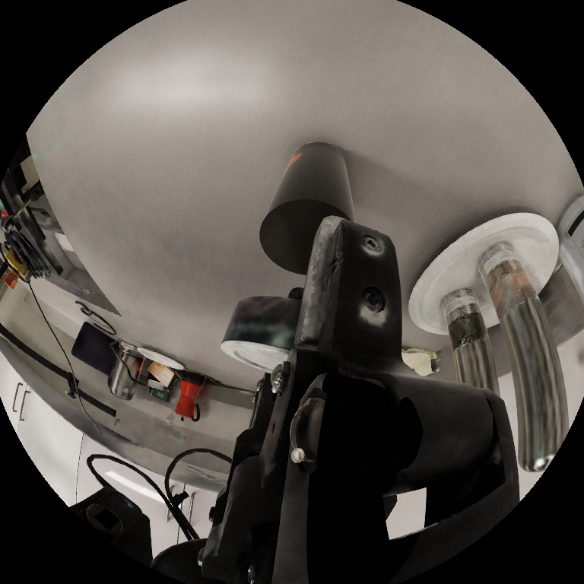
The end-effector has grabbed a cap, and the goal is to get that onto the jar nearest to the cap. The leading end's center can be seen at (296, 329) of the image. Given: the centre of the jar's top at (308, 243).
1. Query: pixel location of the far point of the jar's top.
(303, 275)
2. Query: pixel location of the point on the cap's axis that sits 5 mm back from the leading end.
(292, 344)
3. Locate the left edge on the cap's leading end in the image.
(236, 314)
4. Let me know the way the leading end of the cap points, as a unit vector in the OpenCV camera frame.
[0.23, -0.84, 0.48]
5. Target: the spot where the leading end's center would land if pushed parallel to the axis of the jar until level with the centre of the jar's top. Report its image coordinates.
(307, 249)
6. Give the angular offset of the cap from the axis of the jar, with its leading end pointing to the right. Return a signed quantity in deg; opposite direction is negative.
5
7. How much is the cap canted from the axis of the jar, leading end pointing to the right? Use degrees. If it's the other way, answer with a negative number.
5
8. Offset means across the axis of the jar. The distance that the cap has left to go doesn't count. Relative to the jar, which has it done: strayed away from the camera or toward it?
away
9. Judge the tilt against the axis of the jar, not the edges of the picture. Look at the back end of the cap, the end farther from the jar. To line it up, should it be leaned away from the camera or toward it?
Toward it
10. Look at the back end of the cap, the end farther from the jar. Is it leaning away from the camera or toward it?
Away
